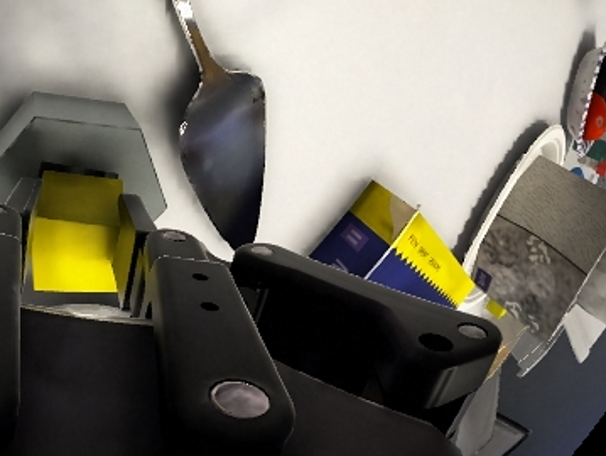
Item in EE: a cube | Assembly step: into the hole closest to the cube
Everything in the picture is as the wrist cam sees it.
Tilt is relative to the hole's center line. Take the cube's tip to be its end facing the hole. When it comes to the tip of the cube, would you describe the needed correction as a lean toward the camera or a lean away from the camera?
Toward
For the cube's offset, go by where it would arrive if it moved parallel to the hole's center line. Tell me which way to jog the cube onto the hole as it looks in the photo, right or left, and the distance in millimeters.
Left, 2.8 millimeters
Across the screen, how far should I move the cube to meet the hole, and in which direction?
2.8 mm to the left
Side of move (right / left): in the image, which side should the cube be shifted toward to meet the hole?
Left
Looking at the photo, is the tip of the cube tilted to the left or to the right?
To the right.
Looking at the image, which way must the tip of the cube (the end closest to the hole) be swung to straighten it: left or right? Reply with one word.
left
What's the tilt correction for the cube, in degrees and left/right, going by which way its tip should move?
12° left
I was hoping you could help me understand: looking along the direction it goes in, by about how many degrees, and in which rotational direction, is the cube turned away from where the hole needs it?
9° counterclockwise
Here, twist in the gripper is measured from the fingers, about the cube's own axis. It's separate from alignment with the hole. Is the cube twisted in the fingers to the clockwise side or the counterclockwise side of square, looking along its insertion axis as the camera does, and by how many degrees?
the counterclockwise side, 8 degrees
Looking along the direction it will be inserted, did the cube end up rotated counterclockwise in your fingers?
Yes
